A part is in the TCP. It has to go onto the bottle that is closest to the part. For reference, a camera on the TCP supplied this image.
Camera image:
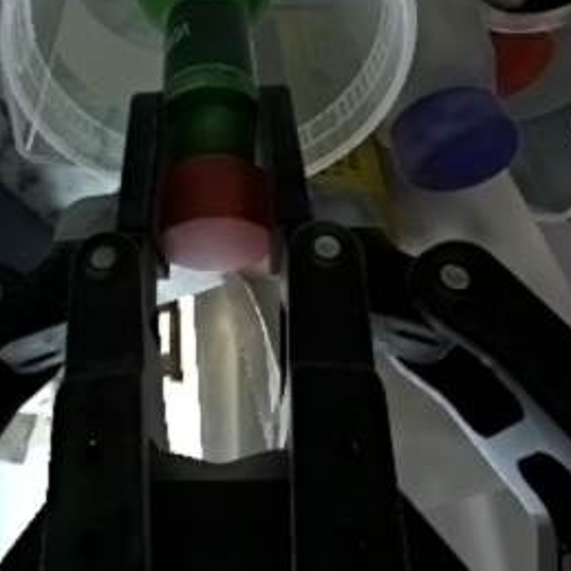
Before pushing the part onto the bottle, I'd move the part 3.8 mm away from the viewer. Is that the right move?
Yes. It's already straight, so go ahead.
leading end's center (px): (213,188)
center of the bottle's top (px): (213,179)
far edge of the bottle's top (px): (213,206)
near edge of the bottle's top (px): (211,149)
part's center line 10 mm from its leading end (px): (215,228)
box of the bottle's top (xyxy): [168, 149, 257, 205]
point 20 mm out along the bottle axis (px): (215,256)
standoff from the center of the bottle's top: 5.4 mm
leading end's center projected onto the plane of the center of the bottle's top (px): (213,168)
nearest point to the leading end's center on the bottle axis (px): (213,198)
